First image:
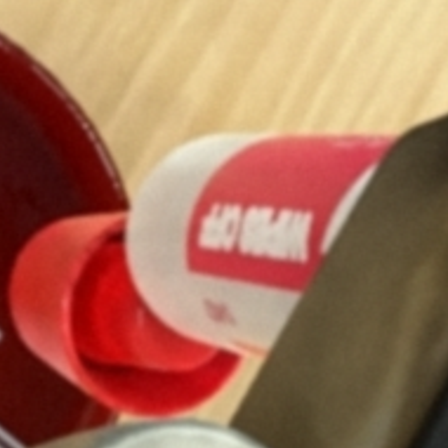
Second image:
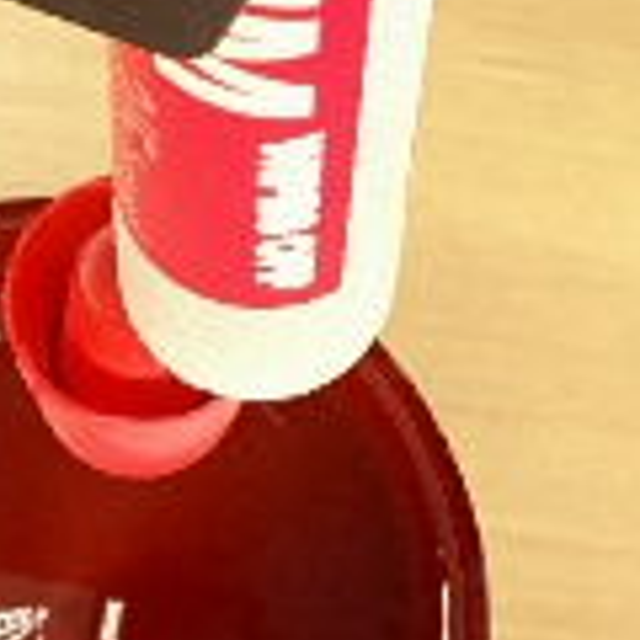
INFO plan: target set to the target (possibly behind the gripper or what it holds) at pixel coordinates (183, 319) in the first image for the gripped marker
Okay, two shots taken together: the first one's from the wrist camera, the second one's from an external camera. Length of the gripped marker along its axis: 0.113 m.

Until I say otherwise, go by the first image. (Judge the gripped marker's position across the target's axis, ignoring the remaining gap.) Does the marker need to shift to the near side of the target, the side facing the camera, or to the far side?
near

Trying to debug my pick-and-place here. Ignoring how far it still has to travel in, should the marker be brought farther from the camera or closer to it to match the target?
Closer

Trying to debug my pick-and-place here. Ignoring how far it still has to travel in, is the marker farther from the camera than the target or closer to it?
Farther

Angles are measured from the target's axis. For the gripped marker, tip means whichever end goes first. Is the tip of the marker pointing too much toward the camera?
No

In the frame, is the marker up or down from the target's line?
It's up from the line in the frame.

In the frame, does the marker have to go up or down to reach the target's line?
It has to go down in the frame.

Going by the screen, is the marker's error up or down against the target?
The error is up on the screen.
